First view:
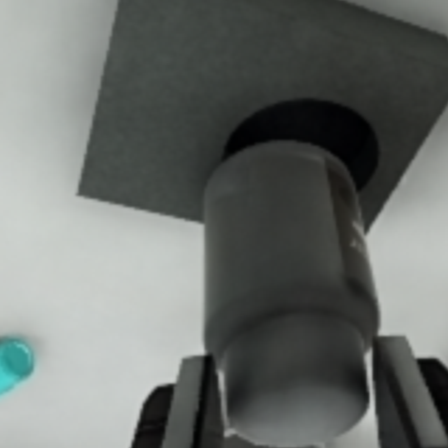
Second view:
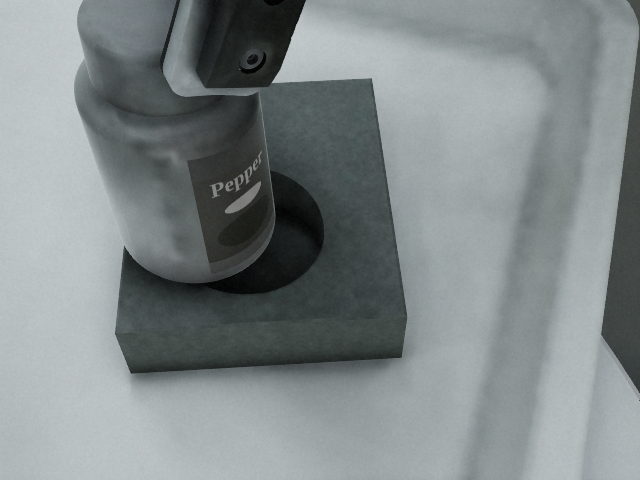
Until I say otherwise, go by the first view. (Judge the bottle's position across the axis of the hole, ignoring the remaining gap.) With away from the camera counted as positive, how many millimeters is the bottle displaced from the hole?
10.6 mm
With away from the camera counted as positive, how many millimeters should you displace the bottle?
-10.6 mm
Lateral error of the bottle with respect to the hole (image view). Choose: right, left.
Left
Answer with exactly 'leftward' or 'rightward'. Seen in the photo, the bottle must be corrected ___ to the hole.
rightward
